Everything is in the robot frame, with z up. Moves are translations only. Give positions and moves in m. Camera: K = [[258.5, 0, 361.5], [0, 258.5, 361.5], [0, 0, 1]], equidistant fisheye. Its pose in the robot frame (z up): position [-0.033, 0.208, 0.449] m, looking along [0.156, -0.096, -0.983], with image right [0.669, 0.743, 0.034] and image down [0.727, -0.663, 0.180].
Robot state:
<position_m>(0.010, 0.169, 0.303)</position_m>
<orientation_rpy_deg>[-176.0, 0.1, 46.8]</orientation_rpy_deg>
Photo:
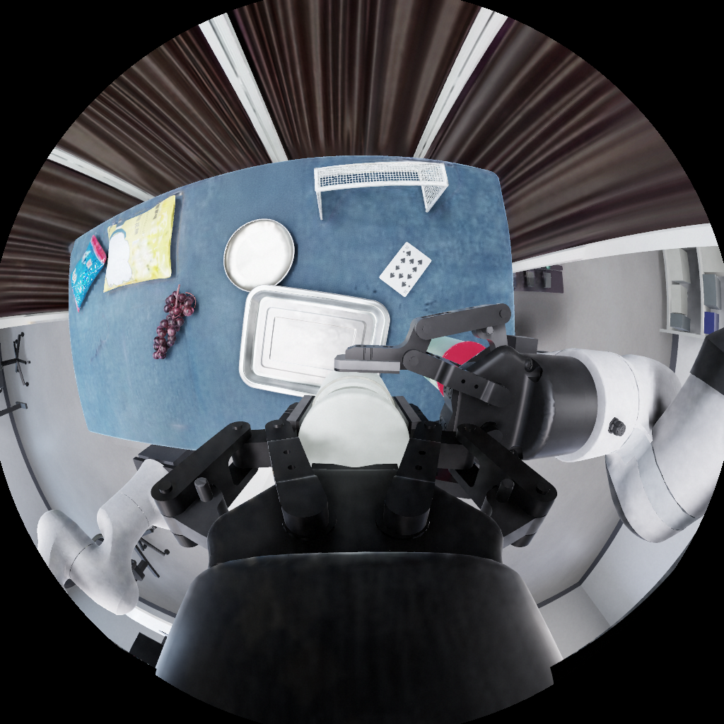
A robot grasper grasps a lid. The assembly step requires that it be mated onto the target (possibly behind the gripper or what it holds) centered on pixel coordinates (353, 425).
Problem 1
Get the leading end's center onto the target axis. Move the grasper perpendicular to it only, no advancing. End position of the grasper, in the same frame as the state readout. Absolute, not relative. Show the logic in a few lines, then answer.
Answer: Now at (0.010, 0.169, 0.303)
Move by (-0.004, 0.004, 0.000)
x: 0.010 - 0.004 = 0.006
y: 0.169 + 0.004 = 0.173
z: 0.303 + 0.000 = 0.303
Answer: (0.006, 0.173, 0.303)

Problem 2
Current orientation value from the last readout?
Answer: [-176.0, 0.1, 46.8]
